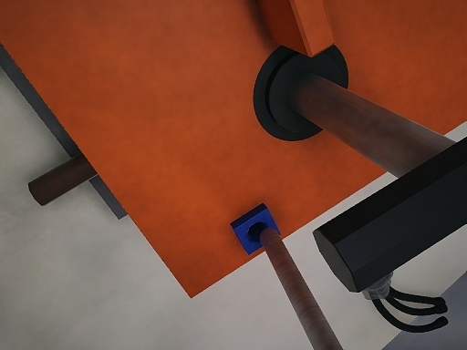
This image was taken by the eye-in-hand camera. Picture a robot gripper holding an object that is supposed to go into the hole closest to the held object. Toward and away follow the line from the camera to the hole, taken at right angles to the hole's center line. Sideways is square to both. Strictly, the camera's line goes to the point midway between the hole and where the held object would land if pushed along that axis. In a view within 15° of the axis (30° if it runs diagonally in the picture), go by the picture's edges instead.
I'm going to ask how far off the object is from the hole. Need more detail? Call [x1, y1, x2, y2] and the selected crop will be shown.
[210, 180, 310, 280]
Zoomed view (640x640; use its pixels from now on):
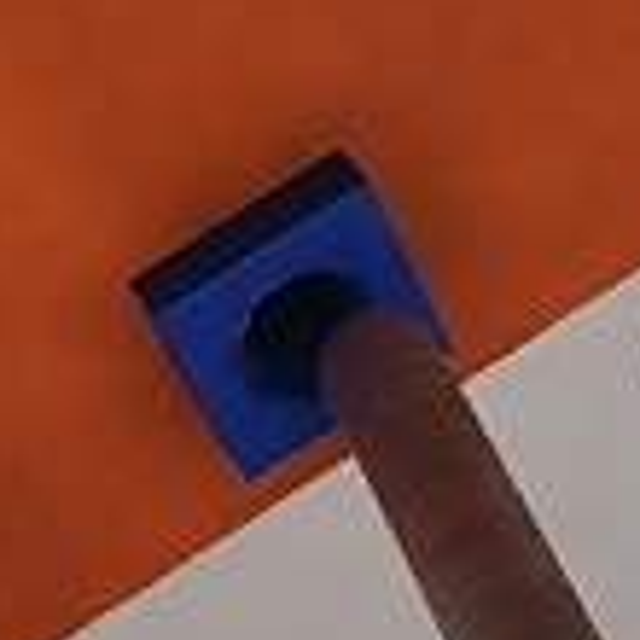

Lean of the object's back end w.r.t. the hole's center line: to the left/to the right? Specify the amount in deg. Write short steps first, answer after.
Leading end at (361, 333)
20 mm back along its center line: (461, 523)
If it were straight, that would be at (503, 509)
The difference has a component of 42.0 px to the left
At about 16.64 px/mm, that's 42.0 / 16.64 = 2.5 mm
Its back end leans asin(2.5 / 20) = 7° that way, so its leading end points to the right
=> 7 degrees left

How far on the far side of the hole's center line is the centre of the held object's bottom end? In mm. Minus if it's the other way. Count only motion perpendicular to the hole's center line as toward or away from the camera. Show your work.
Leading end at (361, 333), hole at (308, 337)
Gap along the axis ≈ 3.2 mm
Pushed straight in, it lands at (340, 308)
Its miss has a component of 2.4 px nearer to the camera
Scale that way ≈ 11.29 px/mm
Offset = 2.4 / 11.29 = 0.2 mm
=> -0.2

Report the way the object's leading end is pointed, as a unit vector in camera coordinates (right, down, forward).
[-0.24, -0.47, 0.85]

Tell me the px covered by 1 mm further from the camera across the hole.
11.3

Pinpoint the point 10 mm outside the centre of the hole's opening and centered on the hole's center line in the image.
(373, 419)
